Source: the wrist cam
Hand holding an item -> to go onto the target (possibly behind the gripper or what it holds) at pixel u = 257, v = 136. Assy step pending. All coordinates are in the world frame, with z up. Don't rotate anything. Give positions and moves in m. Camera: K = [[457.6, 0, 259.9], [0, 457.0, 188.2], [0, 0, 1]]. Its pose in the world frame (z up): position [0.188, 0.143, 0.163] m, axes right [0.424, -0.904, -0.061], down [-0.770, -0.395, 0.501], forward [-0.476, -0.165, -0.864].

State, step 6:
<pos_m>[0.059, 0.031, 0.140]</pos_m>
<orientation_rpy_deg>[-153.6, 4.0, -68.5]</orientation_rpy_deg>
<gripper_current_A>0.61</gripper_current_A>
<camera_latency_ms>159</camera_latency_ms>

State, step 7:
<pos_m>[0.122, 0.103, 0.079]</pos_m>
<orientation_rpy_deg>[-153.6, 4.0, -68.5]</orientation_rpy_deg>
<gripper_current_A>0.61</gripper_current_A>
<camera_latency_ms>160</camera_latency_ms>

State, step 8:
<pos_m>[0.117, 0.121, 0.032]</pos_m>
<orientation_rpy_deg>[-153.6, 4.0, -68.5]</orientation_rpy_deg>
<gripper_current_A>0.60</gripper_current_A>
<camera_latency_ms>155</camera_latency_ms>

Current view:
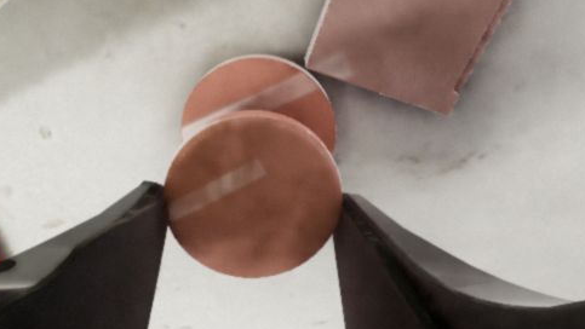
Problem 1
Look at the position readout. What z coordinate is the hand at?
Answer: 0.032 m
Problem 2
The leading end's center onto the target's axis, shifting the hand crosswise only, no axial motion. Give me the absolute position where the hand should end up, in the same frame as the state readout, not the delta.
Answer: [0.126, 0.125, 0.032]
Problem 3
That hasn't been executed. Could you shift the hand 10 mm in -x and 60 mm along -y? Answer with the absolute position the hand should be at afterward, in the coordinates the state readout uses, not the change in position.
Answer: [0.107, 0.061, 0.032]
